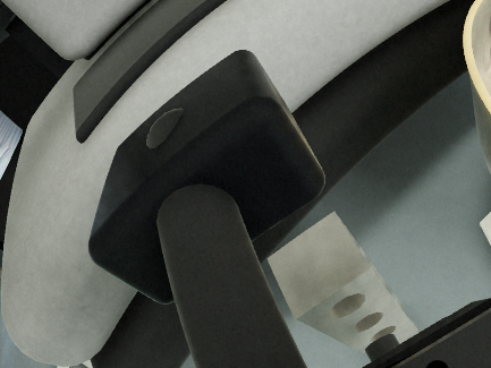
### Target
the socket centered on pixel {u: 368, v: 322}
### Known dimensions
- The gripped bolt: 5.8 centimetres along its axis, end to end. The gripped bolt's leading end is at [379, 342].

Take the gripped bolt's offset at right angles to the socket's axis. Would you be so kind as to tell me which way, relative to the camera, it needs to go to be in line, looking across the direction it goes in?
Away from the camera

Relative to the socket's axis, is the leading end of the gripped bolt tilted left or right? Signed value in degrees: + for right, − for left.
1

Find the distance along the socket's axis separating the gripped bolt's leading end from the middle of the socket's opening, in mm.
16

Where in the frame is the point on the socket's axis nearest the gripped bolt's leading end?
[383, 347]

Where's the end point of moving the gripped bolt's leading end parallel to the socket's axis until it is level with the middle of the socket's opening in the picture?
[363, 316]
